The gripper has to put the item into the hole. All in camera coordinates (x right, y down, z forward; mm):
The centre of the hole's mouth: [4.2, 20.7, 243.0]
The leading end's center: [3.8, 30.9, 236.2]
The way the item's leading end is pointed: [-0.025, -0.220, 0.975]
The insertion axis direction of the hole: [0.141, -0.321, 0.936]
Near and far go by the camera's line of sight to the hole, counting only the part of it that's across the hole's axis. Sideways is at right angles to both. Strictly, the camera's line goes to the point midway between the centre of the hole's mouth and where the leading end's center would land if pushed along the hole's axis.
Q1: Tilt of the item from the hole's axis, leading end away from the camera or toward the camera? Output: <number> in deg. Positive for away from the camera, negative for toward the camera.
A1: +9

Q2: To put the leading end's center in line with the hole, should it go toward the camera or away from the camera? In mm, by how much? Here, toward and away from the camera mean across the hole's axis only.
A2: toward, 6.9 mm

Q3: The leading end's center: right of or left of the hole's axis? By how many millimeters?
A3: right, 2.8 mm

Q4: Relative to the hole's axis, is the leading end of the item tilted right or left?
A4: left
